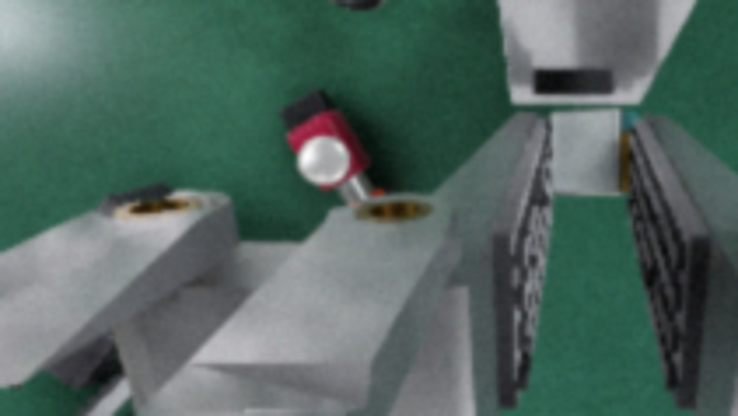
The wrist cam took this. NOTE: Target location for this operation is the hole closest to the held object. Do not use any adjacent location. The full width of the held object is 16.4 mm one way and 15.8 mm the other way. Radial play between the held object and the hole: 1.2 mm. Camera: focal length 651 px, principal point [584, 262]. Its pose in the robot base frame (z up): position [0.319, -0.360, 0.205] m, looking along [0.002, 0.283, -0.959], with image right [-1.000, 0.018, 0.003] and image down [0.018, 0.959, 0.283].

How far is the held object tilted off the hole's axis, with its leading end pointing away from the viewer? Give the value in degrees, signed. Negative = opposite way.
-10
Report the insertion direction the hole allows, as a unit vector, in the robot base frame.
[0.00, -0.95, -0.33]
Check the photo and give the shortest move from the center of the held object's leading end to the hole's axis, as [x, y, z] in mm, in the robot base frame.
[4.4, 0.9, -2.7]
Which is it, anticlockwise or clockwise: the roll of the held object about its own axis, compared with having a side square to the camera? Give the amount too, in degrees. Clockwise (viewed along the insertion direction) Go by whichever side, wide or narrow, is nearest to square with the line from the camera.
14° anticlockwise
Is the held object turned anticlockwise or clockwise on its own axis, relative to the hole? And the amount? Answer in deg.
20° anticlockwise
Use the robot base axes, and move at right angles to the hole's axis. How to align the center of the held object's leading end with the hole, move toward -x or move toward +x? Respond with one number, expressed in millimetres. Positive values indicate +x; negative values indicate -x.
4.4
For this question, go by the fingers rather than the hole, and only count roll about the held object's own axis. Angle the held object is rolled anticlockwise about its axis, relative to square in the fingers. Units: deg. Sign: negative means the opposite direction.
16
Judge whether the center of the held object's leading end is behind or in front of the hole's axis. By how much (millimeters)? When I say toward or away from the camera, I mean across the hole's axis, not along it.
Hard to tell from this view: probably between 11.0 mm in front and 0.0 mm. A closer look or another angle would help.
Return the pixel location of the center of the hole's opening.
[575, 82]
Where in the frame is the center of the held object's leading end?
[596, 112]
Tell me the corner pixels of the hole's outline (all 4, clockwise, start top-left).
[531, 68], [624, 68], [614, 95], [532, 95]
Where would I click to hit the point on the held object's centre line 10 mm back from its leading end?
[598, 160]
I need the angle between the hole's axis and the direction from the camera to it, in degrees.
72
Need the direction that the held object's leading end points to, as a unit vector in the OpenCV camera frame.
[-0.03, -0.99, -0.13]
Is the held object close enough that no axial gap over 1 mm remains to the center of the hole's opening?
no
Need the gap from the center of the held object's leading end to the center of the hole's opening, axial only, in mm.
7.3
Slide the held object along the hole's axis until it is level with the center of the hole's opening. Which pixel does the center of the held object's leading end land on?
[596, 78]
